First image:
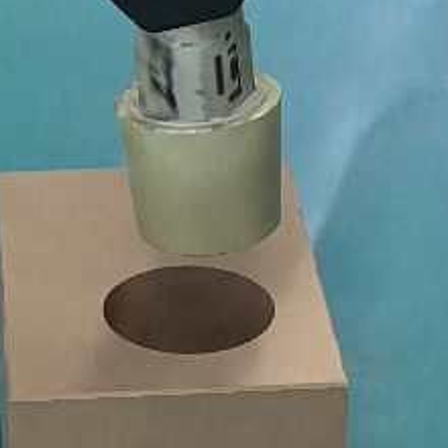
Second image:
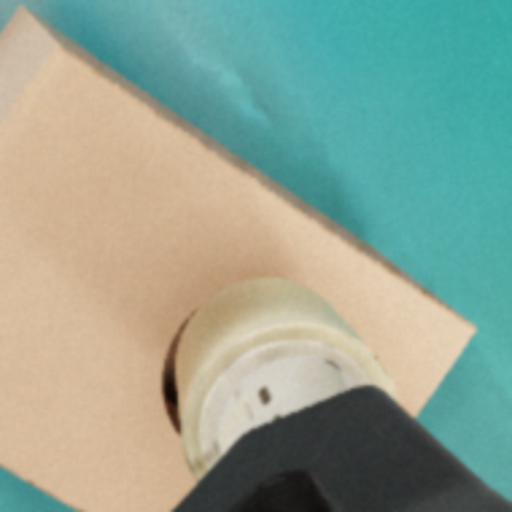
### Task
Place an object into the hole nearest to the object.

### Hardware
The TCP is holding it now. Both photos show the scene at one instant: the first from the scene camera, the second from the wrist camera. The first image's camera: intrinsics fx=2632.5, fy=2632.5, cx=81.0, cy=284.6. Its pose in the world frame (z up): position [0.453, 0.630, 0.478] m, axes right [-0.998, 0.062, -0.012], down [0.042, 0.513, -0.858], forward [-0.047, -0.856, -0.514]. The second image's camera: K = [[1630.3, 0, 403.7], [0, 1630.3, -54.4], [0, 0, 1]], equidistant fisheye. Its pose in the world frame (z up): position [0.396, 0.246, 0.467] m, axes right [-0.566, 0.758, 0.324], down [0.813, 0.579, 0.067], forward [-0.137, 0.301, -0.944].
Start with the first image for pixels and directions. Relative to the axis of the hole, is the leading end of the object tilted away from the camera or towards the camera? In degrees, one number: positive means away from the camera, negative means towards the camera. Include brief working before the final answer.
Leading end at [209, 224]
20 mm back along its center line: [197, 92]
If it were straight, that would be at [211, 95]
The difference has a component of 3.2 px away from the camera
At about 3.35 px/mm, that's 3.2 / 3.35 = 1.0 mm
Its rear end leans asin(1.0 / 20) = 3° that way, so its leading end points towards the camera
Final answer: -3

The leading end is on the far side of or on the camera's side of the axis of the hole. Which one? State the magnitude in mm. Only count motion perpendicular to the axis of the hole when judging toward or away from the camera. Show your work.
The first image: leading end at [209, 224], hole at [188, 308]
The second image: leading end at [262, 360], hole at [259, 377]
Let g be the gap along the axis, d the offset away from the first image's camera, and s the offset to the right in the first image
s ≈ 2.7 mm
In the first image it looks 11.7 mm out along the axis: 0.85 g + 0.52 d = 11.7
In the second image it looks -1.2 mm out along the axis: 0.4 g - 0.89 d - 0.21 s = -1.2
Solving: g = 10.5 mm, d = 5.4 mm
Final answer: 5.4 mm to the far side

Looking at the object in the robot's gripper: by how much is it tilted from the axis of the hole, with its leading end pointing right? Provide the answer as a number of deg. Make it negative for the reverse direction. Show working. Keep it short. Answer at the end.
Leading end at [209, 224]
20 mm back along its center line: [197, 92]
If it were straight, that would be at [211, 95]
The difference has a component of 14.0 px left
At about 7.42 px/mm, that's 14.0 / 7.42 = 1.9 mm
Its rear end leans asin(1.9 / 20) = 5° that way, so its leading end points right
Final answer: 5

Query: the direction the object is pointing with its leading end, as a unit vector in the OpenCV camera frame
[0.10, 0.88, 0.47]

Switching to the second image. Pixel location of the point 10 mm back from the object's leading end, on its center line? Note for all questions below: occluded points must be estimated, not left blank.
[276, 393]

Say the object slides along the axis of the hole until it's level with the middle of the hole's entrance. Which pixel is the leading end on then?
[241, 333]

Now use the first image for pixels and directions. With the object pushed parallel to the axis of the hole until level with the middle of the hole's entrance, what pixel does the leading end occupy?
[208, 288]
